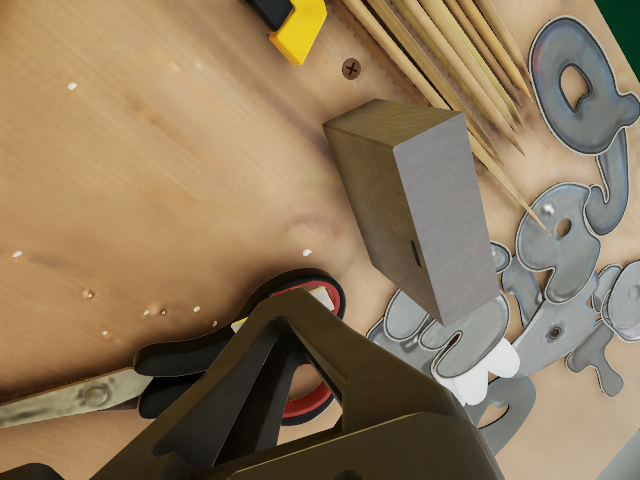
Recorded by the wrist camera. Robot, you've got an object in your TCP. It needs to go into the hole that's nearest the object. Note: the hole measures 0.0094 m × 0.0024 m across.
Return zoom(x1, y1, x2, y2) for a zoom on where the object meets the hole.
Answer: zoom(300, 210, 440, 350)
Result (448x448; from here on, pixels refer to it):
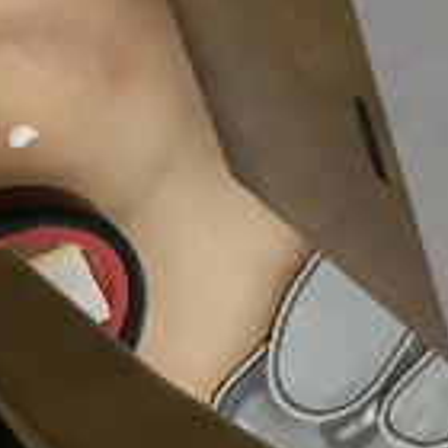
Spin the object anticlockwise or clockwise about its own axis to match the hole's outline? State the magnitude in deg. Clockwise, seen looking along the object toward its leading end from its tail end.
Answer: anticlockwise, 1°
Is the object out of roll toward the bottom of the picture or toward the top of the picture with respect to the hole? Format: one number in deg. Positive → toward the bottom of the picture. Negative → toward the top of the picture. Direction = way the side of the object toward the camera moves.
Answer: 1
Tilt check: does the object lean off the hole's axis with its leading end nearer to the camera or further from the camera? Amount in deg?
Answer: nearer, 12°
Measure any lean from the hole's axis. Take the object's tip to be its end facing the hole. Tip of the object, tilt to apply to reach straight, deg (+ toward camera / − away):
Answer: -12°
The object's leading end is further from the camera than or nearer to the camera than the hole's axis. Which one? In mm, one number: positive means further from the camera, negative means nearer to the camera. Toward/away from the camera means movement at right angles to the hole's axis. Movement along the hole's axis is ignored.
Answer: 8.8
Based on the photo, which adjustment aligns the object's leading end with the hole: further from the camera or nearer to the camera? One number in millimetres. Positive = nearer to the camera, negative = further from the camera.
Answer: 8.8
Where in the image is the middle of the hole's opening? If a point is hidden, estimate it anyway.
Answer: (370, 139)
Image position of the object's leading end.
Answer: (94, 279)
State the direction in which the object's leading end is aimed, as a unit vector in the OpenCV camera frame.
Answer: [0.92, -0.39, -0.05]
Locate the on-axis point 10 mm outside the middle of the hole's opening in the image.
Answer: (275, 191)
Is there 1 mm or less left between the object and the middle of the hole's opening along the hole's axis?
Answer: no
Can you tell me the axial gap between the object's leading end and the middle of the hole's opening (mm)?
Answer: 26.7 mm
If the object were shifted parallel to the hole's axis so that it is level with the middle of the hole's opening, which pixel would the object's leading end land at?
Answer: (337, 145)
